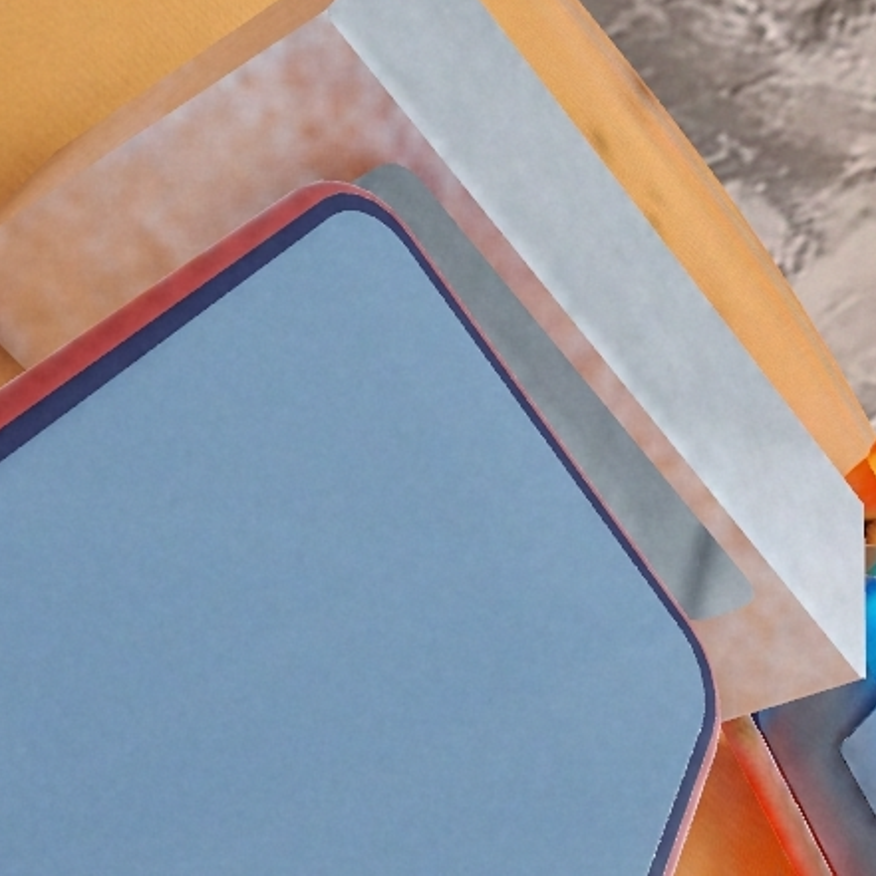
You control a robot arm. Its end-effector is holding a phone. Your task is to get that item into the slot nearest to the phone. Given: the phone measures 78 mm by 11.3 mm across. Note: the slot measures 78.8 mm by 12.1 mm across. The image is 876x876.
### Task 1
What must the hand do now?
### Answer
Tilt the phone's back end 12° right and 6° away from the camera, pivoting on its leading end. Roll it 4° clockwise, as seen from its back end. Shift the phone 2.9 mm right and 4.4 mm away from the camera. Then guide it straight in.

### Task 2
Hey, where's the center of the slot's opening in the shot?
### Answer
(556, 409)

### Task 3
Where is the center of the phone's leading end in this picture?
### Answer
(523, 437)

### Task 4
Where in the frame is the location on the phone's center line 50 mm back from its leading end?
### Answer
(297, 748)

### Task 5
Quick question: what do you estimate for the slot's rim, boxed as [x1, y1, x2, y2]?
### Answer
[324, 153, 764, 625]

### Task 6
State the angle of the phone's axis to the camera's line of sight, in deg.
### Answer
39°

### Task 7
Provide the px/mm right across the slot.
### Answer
7.9

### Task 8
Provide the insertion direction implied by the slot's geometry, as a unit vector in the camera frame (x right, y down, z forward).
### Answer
[0.18, -0.47, 0.86]

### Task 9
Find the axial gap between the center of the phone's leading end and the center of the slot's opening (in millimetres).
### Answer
11.0 mm

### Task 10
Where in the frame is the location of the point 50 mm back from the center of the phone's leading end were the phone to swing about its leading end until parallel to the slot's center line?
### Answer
(397, 837)

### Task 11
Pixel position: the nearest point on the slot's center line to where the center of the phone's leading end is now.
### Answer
(538, 471)

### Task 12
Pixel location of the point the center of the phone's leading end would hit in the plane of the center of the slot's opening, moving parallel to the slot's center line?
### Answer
(542, 377)

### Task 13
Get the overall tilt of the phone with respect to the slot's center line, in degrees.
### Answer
13°
